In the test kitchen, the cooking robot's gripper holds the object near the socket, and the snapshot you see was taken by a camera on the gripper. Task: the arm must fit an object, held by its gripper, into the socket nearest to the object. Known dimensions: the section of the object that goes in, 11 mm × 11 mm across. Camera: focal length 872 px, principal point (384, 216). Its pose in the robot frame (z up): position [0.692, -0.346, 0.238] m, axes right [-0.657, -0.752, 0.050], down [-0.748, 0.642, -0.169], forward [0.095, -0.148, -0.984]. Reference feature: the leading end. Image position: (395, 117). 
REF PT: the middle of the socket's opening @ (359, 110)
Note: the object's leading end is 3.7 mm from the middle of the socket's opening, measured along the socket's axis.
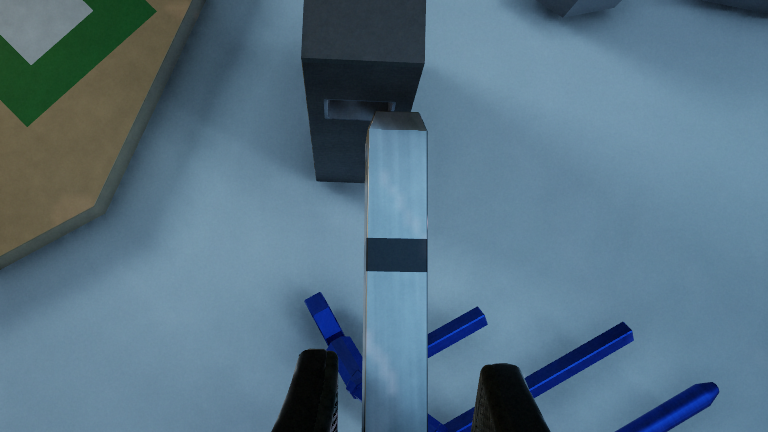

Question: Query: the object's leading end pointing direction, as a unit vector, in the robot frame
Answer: [0.75, -0.66, -0.01]
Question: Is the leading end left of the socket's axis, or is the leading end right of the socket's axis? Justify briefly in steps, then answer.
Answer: Leading end at (395, 117), socket at (359, 110)
Gap along the axis ≈ 3.7 mm
Pushed straight in, it lands at (396, 98)
Its miss has a component of 36.7 px right
Scale that way ≈ 5.13 px/mm
Offset = 36.7 / 5.13 = 7.2 mm
Answer: right
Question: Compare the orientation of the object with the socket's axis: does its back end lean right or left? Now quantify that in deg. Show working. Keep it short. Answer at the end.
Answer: Leading end at (395, 117)
50 mm back along its center line: (393, 386)
If it were straight, that would be at (388, 386)
The difference has a component of 5.3 px right
At about 5.58 px/mm, that's 5.3 / 5.58 = 0.9 mm
Its back end leans asin(0.9 / 50) = 1° that way, so its leading end points left
Answer: 1° right
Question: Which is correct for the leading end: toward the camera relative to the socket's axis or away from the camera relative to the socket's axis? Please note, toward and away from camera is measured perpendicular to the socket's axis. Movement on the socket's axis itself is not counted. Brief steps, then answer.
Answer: Leading end at (395, 117), socket at (359, 110)
Gap along the axis ≈ 3.7 mm
Pushed straight in, it lands at (396, 98)
Its miss has a component of 13.2 px toward the camera
Scale that way ≈ 1.52 px/mm
Offset = 13.2 / 1.52 = 8.7 mm
Answer: toward
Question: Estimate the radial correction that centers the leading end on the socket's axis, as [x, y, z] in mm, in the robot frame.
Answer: [4.7, 5.0, -8.9]
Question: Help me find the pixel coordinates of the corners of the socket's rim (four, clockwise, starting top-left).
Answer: (326, 99), (393, 102), (389, 120), (327, 118)
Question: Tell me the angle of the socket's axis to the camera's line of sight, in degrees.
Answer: 73
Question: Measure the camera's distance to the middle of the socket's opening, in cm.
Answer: 17.6 cm
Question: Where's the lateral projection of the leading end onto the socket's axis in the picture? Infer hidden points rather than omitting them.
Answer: (358, 128)
